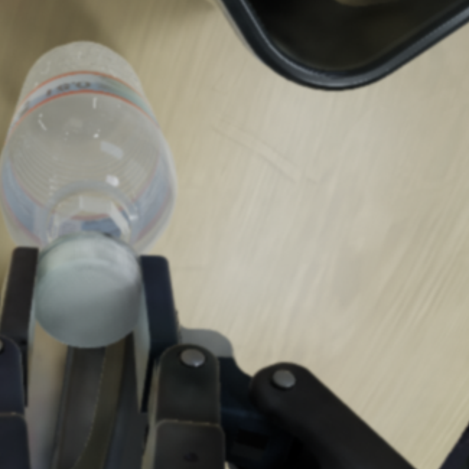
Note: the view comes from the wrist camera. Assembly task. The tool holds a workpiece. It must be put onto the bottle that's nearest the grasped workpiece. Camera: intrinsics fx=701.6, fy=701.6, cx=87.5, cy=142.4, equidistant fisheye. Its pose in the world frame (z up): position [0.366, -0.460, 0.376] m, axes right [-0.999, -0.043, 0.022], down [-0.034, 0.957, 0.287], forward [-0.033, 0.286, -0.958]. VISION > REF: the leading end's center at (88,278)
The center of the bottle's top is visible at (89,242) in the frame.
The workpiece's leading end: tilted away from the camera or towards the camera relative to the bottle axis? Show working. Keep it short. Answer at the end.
Leading end at (88,278)
10 mm back along its center line: (88,301)
If it were straight, that would be at (89,297)
The difference has a component of 4.2 px away from the camera
At about 3.54 px/mm, that's 4.2 / 3.54 = 1.2 mm
Its back end leans asin(1.2 / 10) = 7° that way, so its leading end points towards the camera
So: Towards
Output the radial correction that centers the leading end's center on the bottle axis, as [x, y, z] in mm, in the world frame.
[-1.1, 1.3, 0.0]
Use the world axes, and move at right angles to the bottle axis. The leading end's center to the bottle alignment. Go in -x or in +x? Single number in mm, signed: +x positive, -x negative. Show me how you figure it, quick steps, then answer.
Move right ≈ 0.9 mm, along [-1.00, -0.09, 0.00]
Move away from the camera ≈ 1.4 mm, along [-0.09, 1.00, 0.00]
x: 0.9 × -1.0 + 1.4 × -0.09 = -1.0 mm
So: -1.0
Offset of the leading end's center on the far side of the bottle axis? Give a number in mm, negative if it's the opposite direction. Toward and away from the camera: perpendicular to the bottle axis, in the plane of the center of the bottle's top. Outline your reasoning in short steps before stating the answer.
Leading end at (88,278), bottle at (89,242)
Gap along the axis ≈ 24.5 mm
Pushed straight on, it lands at (86,238)
Its miss has a component of 4.5 px towards the camera
Scale that way ≈ 3.13 px/mm
Offset = 4.5 / 3.13 = 1.4 mm
So: -1.4
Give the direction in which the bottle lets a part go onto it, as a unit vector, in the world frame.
[0.00, 0.00, -1.00]
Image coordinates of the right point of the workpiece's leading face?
(144,275)
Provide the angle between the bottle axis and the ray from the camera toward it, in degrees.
25
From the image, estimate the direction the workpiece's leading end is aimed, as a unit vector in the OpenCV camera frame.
[0.00, -0.40, 0.92]
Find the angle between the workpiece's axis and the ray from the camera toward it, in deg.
35
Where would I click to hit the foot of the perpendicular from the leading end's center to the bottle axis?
(92,282)
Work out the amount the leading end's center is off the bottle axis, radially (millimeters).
1.7
